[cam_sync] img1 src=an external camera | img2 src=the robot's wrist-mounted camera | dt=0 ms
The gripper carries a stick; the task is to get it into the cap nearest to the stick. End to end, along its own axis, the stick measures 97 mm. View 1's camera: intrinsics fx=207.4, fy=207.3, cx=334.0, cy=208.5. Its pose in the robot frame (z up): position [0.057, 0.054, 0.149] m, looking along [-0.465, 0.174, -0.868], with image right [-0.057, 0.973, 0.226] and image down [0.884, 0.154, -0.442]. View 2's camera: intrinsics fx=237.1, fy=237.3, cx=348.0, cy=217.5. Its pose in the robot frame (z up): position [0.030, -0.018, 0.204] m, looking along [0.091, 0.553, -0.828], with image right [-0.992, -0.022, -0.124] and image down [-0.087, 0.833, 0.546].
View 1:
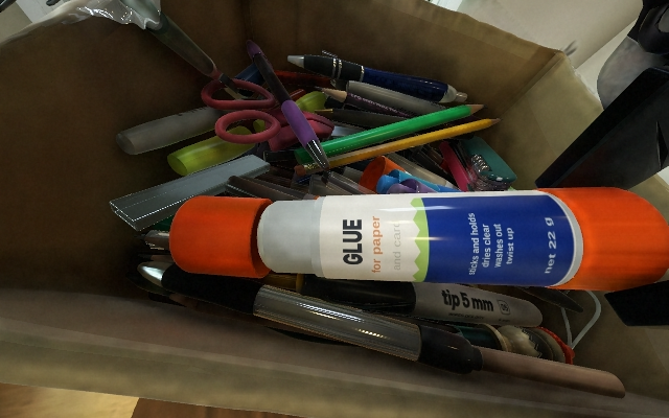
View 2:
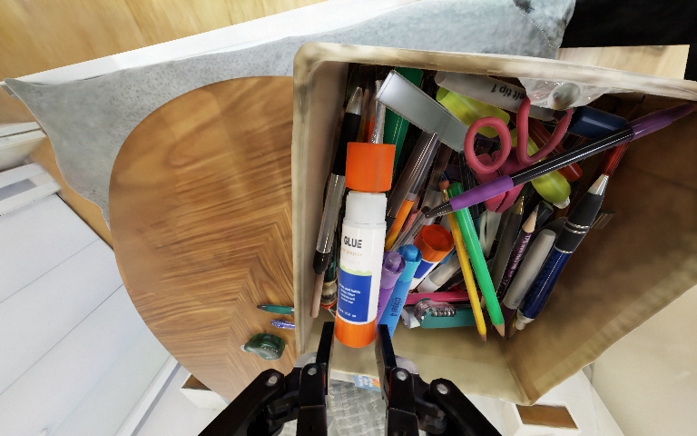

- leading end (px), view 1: [272, 235]
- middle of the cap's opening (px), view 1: [267, 237]
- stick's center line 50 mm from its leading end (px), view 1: [425, 232]
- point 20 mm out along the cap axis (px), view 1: [323, 239]
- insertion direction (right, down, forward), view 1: [-1.00, -0.03, 0.07]
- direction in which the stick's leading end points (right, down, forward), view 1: [-0.98, 0.04, 0.19]
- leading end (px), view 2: [367, 191]
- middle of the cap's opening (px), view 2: [367, 187]
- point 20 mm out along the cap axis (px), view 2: [364, 218]
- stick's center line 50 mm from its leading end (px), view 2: [361, 270]
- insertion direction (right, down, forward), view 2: [0.06, -0.95, -0.30]
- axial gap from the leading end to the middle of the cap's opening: 2.4 mm
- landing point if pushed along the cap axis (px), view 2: [367, 187]
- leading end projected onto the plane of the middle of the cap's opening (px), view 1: [265, 235]
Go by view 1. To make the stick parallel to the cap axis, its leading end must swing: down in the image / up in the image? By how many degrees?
up, 3.0°
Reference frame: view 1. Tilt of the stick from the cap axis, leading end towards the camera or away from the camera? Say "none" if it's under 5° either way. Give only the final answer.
away
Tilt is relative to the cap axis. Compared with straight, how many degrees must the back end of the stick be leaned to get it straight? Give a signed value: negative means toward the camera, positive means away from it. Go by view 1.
+7.2°
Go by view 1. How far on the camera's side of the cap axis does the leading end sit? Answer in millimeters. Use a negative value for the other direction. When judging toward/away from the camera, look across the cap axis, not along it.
1.4
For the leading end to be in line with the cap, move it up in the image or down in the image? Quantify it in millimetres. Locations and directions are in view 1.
down, 0.6 mm
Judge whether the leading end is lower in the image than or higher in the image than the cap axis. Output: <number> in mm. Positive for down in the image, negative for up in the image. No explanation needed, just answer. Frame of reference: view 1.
-0.6
